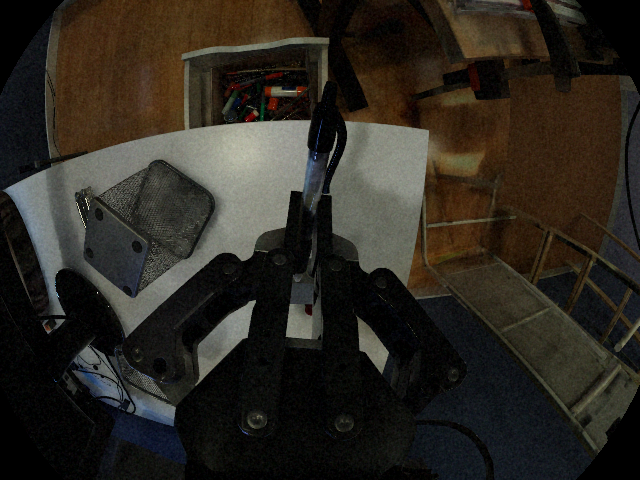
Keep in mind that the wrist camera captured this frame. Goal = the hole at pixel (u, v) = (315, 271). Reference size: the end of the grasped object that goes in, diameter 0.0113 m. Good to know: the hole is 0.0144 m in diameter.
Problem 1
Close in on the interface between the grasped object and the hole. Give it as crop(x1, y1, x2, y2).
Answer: crop(250, 220, 360, 330)
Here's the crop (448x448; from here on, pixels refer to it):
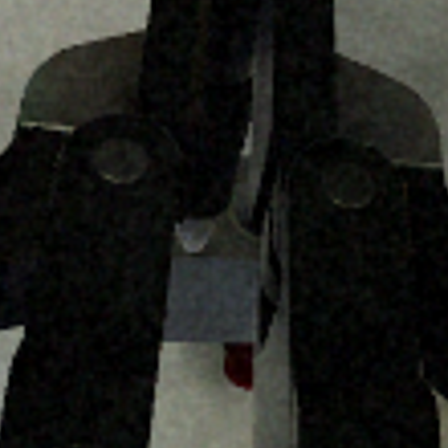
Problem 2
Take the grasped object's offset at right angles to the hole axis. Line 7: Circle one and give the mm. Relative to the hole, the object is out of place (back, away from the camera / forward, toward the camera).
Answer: Forward, toward the camera, 14.8 mm
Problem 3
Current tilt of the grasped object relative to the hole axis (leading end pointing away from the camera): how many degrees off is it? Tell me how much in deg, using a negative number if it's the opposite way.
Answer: 1
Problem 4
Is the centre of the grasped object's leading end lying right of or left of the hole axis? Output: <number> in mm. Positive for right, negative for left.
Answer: -13.1
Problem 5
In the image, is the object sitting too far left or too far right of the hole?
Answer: Left
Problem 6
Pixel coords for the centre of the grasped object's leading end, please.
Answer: [192, 243]
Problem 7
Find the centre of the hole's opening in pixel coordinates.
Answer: [267, 208]
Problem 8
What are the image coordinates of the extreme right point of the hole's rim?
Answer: [301, 215]
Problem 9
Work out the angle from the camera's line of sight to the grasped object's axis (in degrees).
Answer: 28°
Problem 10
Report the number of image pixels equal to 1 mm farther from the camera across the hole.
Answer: 4.1
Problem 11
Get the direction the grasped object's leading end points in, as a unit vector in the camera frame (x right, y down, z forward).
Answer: [-0.15, 0.60, 0.78]
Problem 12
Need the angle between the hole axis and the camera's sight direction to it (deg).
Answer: 32°
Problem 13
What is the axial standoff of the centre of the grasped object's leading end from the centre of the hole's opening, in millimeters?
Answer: 5.2 mm
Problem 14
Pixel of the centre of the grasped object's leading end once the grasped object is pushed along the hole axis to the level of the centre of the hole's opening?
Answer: [190, 255]
